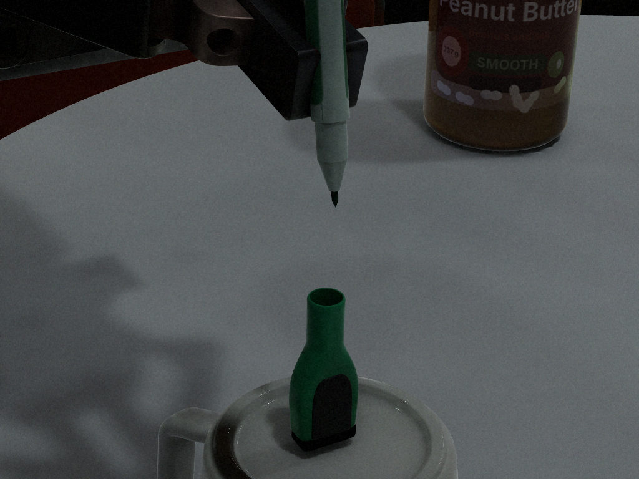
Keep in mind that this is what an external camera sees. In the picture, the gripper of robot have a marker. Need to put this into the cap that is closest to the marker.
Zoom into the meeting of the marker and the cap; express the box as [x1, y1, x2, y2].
[220, 50, 500, 330]
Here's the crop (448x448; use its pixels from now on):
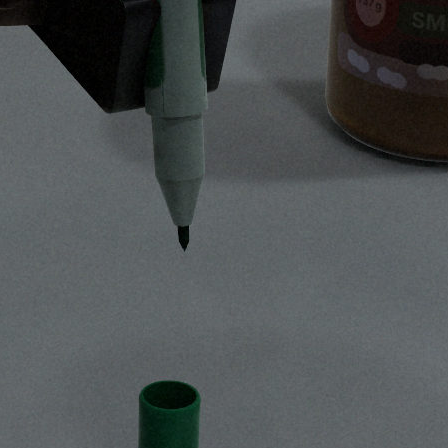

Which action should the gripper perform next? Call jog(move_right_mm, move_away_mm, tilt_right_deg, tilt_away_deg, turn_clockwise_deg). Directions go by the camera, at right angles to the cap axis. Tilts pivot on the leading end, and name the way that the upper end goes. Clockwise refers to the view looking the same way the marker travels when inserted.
jog(-1.9, -1.4, 5, -8, 0)
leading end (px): (184, 252)
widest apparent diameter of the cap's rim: 53 px
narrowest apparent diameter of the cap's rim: 27 px
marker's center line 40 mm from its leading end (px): (171, 19)
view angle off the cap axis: 59°
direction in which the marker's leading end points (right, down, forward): [0.06, 0.94, 0.34]
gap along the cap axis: 27.3 mm
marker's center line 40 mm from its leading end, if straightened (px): (191, 30)
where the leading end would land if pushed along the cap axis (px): (180, 391)
